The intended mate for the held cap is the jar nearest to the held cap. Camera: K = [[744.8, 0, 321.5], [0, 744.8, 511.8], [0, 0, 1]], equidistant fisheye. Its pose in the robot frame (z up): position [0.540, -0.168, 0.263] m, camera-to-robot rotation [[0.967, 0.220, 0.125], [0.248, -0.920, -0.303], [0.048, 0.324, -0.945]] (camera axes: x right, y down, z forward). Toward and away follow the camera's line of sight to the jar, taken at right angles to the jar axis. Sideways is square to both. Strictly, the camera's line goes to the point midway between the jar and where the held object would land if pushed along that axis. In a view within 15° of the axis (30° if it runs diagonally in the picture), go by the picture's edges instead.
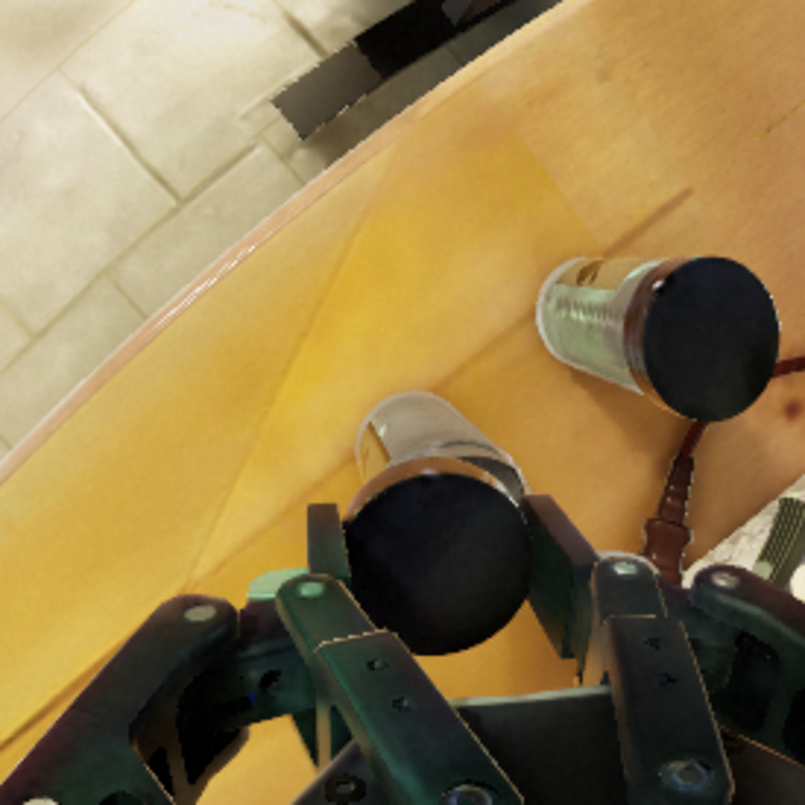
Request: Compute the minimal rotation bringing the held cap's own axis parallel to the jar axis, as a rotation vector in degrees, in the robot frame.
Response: [-2, 3, 0]
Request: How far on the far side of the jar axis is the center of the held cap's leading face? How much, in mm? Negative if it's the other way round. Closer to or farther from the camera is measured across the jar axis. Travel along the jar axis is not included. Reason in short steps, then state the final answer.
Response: Leading end at (430,547), jar at (461,519)
Gap along the axis ≈ 21.8 mm
Pushed straight on, it lands at (415,517)
Its miss has a component of 25.8 px toward the camera
Scale that way ≈ 3.51 px/mm
Offset = 25.8 / 3.51 = 7.4 mm
So: -7.4
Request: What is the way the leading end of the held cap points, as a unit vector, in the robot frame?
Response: [0.05, 0.04, -1.00]
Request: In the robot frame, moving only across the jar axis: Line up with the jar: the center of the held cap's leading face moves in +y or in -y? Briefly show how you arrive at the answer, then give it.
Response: Move right ≈ 10.2 mm, along [0.70, 0.72, 0.00]
Move away from the camera ≈ 7.3 mm, along [0.72, -0.70, 0.00]
y: 10.2 × 0.72 + 7.3 × -0.7 = 2.2 mm
So: +y
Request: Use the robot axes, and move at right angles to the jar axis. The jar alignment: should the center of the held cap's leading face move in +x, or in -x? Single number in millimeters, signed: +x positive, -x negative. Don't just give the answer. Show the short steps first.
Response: Move right ≈ 10.2 mm, along [0.70, 0.72, 0.00]
Move away from the camera ≈ 7.3 mm, along [0.72, -0.70, 0.00]
x: 10.2 × 0.7 + 7.3 × 0.72 = 12.4 mm
So: 12.4
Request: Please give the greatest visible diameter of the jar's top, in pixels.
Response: 139
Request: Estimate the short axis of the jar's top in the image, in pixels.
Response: 126
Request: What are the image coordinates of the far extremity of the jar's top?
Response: (491,573)
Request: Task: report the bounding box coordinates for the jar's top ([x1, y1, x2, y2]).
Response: [393, 453, 527, 582]
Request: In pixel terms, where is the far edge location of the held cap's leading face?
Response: (472,618)
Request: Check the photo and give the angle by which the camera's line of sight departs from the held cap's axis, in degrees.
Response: 24
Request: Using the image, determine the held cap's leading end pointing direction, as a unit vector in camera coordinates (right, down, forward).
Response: [0.01, -0.35, 0.94]
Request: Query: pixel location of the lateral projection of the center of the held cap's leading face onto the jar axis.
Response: (482,550)
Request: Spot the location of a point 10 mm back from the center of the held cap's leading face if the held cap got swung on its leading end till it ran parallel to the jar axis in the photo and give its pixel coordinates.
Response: (439,564)
